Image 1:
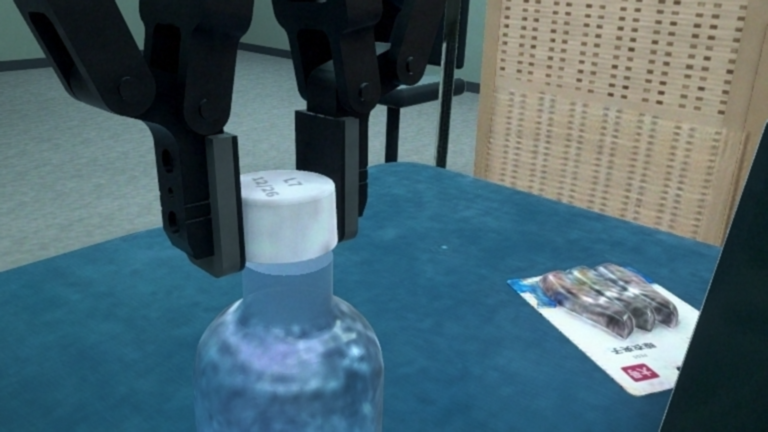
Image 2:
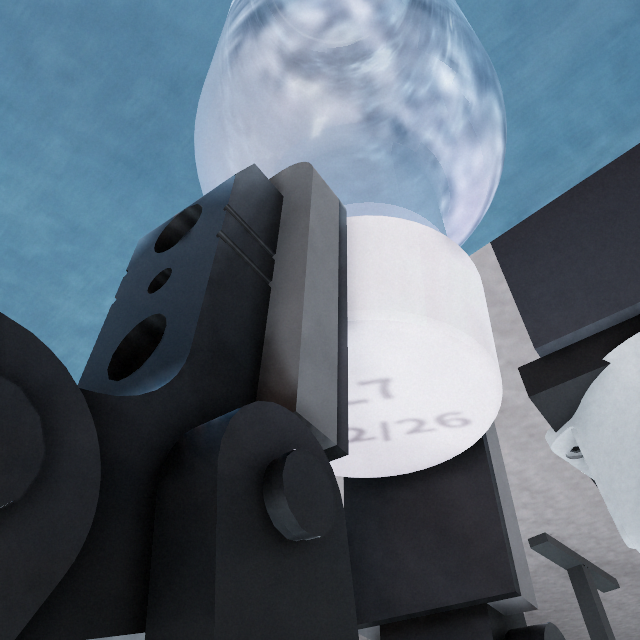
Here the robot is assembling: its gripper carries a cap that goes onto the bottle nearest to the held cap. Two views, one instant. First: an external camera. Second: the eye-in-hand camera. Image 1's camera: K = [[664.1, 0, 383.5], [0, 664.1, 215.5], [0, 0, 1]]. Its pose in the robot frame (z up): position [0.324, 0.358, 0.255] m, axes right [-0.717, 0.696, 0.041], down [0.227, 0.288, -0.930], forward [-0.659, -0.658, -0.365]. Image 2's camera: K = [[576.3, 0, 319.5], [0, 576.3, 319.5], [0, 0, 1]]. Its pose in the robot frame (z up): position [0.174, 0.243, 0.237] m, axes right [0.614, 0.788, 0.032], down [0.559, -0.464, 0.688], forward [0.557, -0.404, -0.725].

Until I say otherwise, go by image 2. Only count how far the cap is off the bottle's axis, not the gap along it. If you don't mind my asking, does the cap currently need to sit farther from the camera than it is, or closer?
closer
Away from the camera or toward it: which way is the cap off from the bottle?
away
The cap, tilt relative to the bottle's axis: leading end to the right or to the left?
right
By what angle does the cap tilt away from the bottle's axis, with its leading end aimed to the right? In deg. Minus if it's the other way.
3
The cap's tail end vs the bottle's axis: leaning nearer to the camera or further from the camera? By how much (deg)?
further, 1°
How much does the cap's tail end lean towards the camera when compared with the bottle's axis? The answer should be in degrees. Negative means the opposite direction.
-1
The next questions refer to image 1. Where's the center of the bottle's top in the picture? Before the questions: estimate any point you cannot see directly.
(287, 255)
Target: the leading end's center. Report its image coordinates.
(280, 242)
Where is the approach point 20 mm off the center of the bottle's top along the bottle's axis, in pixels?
(286, 189)
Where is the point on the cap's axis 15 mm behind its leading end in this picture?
(278, 191)
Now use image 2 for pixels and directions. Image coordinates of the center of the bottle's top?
(361, 282)
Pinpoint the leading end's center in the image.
(364, 310)
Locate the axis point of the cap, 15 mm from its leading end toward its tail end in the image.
(369, 397)
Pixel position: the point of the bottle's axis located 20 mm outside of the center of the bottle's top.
(376, 392)
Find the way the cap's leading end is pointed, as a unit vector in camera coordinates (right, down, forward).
[0.02, -0.71, 0.70]
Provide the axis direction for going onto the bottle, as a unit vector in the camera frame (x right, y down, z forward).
[-0.03, -0.69, 0.73]
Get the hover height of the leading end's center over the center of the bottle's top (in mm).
4.0 mm
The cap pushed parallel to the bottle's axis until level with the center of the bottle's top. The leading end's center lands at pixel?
(362, 291)
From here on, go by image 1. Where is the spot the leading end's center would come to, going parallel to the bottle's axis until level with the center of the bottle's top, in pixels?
(281, 255)
